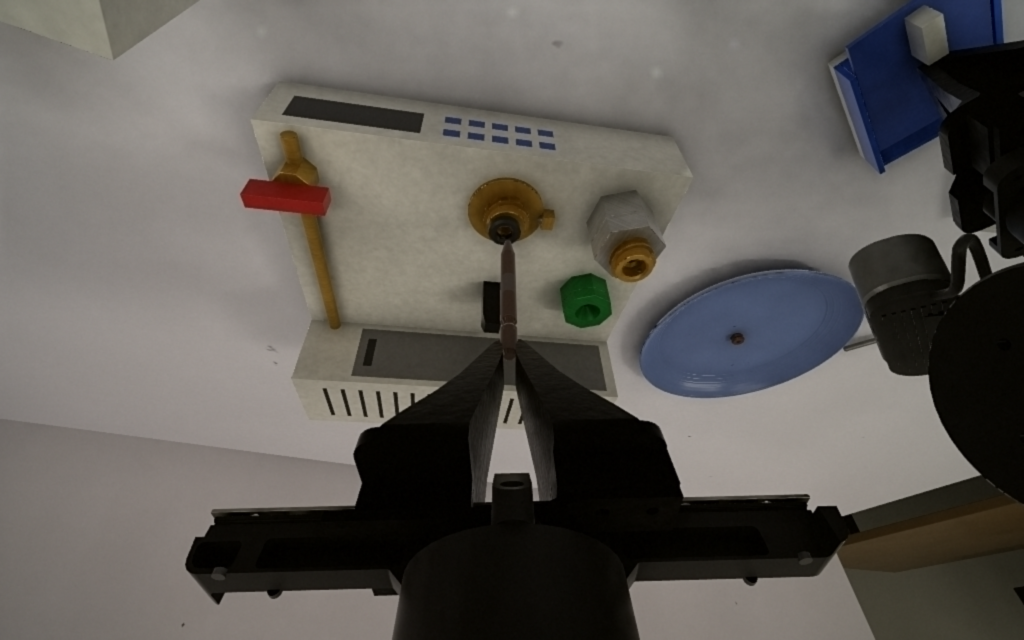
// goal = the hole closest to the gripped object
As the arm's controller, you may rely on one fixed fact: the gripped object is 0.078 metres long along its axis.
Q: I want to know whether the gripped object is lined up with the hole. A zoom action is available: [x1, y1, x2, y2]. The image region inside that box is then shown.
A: [480, 200, 580, 300]
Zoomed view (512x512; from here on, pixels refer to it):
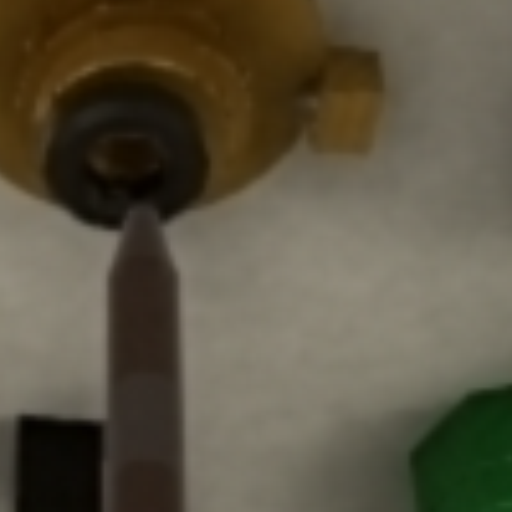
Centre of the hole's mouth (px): (127, 175)
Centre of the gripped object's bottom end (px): (142, 216)
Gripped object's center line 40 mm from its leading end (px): (145, 484)
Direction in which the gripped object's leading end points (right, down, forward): [-0.01, -0.75, 0.66]
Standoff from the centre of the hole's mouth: 6.5 mm
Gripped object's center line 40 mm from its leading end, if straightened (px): (150, 493)
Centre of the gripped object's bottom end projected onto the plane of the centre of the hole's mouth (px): (141, 177)
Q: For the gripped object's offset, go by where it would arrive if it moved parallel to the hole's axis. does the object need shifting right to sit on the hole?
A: no
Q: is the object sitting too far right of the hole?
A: yes
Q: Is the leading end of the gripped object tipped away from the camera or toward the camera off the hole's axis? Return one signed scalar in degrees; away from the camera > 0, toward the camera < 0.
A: +2
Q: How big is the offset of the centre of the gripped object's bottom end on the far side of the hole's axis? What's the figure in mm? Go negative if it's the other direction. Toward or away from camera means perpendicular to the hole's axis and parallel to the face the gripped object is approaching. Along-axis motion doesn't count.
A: +0.3
